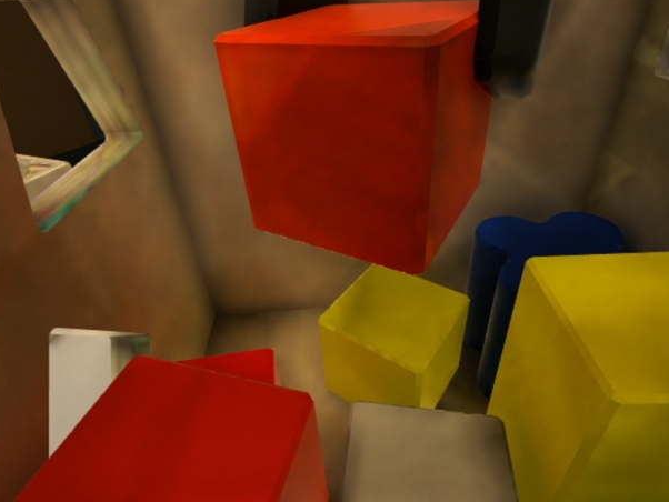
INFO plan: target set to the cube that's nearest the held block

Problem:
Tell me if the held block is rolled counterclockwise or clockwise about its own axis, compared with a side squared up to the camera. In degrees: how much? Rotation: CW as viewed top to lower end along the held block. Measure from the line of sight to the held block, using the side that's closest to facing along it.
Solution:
Clockwise, 27°
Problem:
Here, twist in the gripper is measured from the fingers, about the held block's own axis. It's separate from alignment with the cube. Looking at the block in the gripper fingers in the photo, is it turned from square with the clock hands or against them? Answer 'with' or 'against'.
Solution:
with
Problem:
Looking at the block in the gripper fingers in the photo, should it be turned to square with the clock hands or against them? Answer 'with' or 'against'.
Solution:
against
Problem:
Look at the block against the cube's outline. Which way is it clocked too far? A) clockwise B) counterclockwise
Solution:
B
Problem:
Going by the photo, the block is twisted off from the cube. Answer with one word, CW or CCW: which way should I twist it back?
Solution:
CW
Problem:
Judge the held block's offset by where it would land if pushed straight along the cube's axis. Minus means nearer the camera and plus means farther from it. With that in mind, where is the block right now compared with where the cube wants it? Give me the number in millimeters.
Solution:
-17 mm
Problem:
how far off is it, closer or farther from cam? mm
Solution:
closer, 17 mm
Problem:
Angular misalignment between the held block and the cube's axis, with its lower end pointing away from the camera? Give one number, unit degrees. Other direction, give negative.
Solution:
0
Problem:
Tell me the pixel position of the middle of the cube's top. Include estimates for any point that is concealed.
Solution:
(394, 307)
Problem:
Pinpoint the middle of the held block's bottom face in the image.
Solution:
(370, 206)
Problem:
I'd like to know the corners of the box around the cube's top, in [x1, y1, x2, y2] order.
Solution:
[314, 258, 472, 374]
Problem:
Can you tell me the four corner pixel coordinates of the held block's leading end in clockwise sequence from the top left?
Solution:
(250, 230), (339, 160), (480, 185), (420, 282)
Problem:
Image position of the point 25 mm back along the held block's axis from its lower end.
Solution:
(366, 43)
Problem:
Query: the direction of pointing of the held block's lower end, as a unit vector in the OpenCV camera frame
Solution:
[0.08, 0.82, 0.56]
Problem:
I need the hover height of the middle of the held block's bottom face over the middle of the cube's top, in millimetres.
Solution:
40 mm
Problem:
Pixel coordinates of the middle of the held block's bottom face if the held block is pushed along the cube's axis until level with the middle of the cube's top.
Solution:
(372, 360)
